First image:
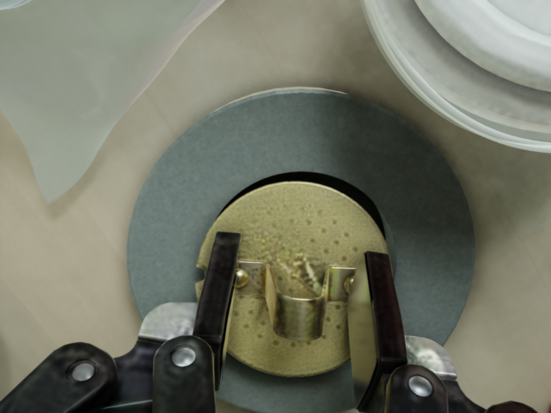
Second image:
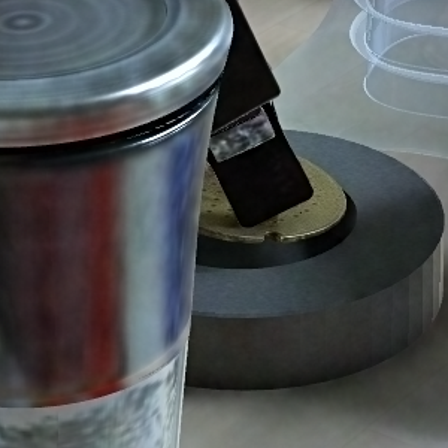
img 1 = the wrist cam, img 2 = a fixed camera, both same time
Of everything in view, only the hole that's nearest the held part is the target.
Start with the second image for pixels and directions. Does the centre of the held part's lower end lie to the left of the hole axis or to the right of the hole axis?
left

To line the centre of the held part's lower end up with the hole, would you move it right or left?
right

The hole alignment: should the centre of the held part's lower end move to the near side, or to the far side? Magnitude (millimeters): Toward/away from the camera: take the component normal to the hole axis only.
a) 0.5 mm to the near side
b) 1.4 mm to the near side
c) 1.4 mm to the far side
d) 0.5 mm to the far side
b

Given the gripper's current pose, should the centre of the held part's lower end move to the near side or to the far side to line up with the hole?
near side
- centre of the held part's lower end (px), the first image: (294,279)
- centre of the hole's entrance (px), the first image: (300,267)
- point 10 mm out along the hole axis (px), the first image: (302,280)
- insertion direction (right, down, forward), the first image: [0.00, -0.25, 0.97]
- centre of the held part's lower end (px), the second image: (238,195)
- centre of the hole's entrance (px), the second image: (247,215)
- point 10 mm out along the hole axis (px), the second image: (246,182)
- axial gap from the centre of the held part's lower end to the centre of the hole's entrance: 5.6 mm
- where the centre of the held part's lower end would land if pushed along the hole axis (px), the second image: (239,212)
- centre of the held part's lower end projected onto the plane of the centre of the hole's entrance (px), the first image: (294,272)

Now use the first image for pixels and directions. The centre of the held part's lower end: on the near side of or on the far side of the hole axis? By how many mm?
far side, 1.3 mm

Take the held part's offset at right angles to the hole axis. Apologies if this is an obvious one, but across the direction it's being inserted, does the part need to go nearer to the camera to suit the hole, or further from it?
nearer
